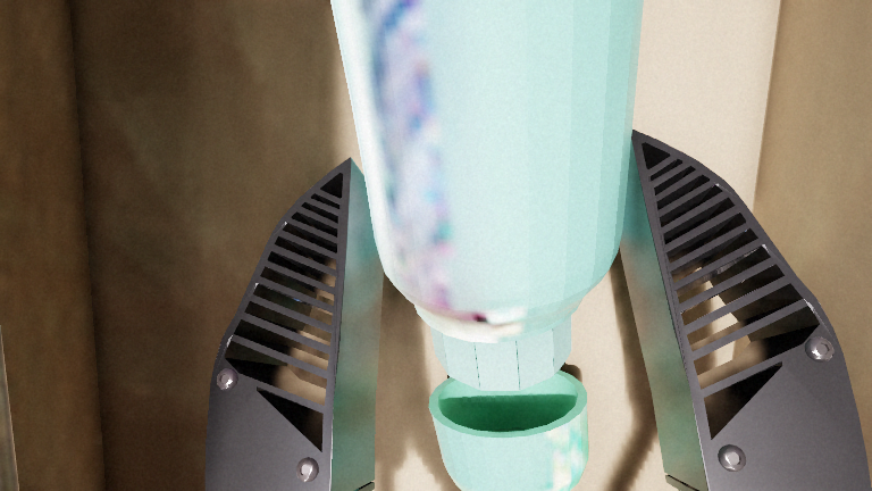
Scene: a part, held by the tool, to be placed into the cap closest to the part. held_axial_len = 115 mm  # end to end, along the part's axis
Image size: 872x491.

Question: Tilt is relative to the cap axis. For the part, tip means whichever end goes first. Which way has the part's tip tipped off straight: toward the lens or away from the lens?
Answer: Away from the lens, by 20°.
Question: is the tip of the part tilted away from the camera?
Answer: yes
